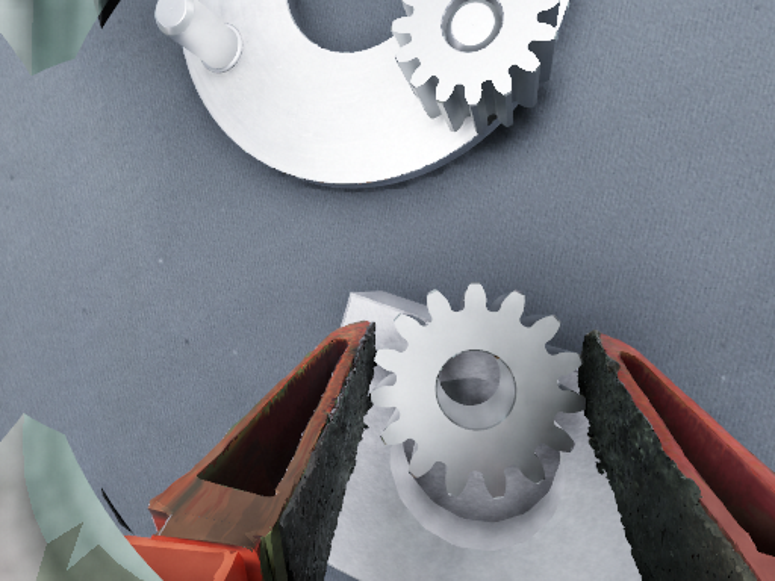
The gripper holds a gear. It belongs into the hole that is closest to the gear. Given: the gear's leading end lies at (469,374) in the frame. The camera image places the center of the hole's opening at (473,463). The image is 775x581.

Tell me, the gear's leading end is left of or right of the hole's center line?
Left
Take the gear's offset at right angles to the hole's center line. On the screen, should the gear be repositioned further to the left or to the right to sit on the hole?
It should be repositioned further to the right.
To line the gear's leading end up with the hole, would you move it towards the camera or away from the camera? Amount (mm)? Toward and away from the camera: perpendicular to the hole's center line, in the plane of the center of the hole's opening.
Away, 23.1 mm
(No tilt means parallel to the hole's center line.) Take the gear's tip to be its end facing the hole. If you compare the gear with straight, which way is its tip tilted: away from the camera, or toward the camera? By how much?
Away from the camera, 7 degrees
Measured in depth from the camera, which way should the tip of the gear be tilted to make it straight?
Toward the camera
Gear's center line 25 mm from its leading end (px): (475,389)
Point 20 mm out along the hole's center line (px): (465,497)
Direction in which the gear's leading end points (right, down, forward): [0.12, 0.06, 0.99]
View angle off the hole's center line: 21°
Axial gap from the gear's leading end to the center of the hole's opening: 5.8 mm
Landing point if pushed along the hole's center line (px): (471,370)
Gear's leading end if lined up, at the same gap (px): (471,472)
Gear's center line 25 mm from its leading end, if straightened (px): (456,398)
